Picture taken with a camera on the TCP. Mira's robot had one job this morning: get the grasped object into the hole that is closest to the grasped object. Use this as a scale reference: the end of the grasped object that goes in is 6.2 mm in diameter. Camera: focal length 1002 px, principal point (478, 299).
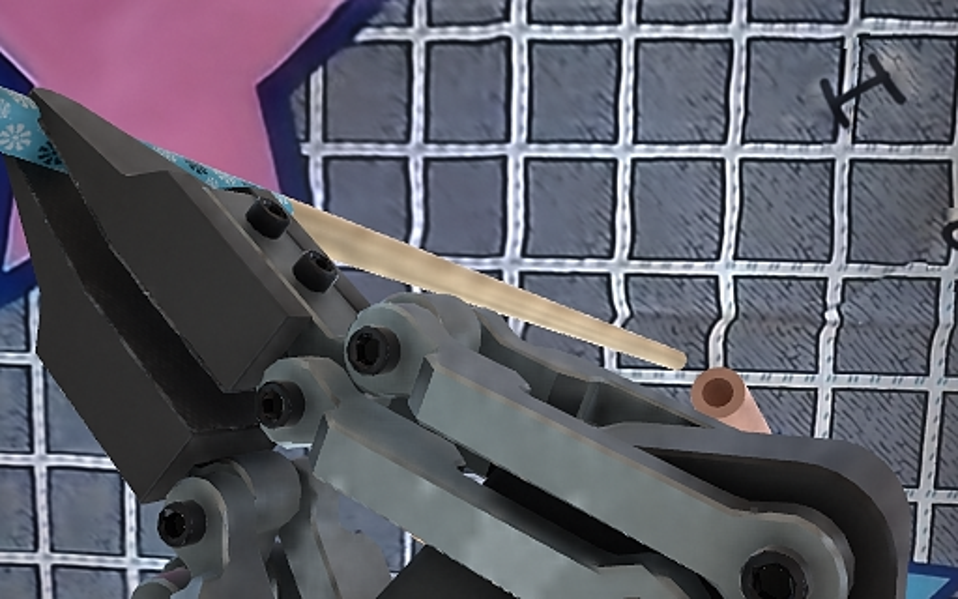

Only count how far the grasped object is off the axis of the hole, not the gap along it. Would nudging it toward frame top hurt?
Yes

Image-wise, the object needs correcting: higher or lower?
Lower

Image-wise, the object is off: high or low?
High

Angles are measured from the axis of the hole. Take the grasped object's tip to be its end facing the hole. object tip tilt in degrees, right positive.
13.6

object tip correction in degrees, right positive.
-13.6

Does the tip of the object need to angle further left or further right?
Further left

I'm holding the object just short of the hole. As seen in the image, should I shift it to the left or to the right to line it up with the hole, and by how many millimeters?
To the right, 7.1 mm

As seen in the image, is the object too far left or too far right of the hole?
Too far left

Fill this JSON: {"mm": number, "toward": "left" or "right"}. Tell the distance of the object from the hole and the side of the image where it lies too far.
{"mm": 7.1, "toward": "left"}

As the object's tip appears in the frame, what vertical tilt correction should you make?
Tip tilted down
